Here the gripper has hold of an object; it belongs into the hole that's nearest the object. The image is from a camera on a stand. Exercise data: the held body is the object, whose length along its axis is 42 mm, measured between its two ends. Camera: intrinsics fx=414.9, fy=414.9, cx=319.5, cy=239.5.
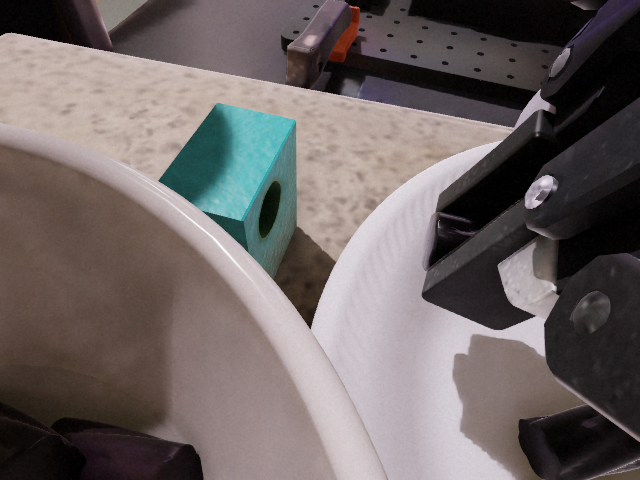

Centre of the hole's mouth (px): (270, 209)
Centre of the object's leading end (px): (426, 239)
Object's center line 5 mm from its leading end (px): (446, 245)
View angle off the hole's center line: 74.4 degrees
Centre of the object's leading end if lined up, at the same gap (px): (420, 247)
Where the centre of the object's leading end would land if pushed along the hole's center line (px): (262, 198)
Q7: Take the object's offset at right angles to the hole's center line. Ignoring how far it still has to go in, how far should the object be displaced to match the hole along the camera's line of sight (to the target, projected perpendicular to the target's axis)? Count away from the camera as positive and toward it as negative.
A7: +9.4 mm
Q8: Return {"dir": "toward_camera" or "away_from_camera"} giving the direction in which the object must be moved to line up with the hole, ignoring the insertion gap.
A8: {"dir": "away_from_camera"}
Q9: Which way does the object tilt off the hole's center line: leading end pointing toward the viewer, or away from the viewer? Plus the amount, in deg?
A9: Toward, 1.1 degrees
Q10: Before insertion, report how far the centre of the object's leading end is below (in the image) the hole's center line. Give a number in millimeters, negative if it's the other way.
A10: -2.4
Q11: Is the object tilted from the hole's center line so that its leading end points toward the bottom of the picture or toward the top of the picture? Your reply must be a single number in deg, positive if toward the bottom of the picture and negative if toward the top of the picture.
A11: -1.3
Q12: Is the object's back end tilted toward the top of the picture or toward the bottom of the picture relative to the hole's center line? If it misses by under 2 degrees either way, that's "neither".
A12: neither
